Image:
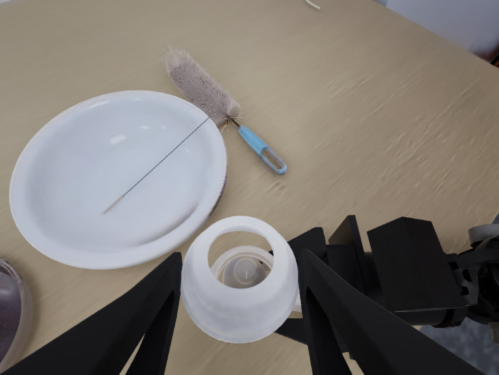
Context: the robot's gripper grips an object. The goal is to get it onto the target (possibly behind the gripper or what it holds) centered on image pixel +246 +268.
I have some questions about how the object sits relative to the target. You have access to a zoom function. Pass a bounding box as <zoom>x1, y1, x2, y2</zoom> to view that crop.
<zoom>180, 205, 350, 375</zoom>
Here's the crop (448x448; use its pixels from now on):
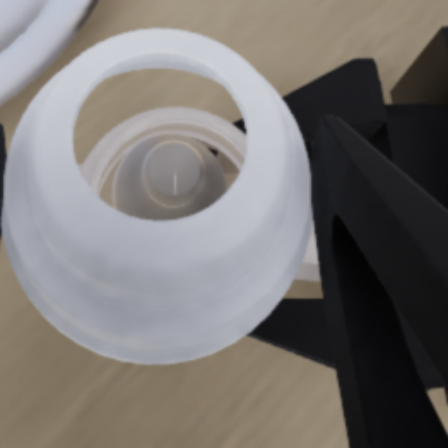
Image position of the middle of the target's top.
x=175, y=167
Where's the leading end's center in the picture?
x=157, y=189
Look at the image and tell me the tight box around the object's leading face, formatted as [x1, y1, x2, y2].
[2, 56, 309, 365]
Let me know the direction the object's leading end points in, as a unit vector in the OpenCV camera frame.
[-0.05, 0.62, 0.78]
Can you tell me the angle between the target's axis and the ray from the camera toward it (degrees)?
12 degrees
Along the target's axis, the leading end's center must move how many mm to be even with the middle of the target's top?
Unclear from nearly end-on: about 6 to 20 mm. A look from the side would help.
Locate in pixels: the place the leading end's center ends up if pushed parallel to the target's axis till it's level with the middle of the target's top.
x=156, y=199
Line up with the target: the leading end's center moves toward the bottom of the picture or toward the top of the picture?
Up
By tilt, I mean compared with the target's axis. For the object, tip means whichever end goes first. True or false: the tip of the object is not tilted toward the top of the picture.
True
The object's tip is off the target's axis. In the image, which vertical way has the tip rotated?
Down
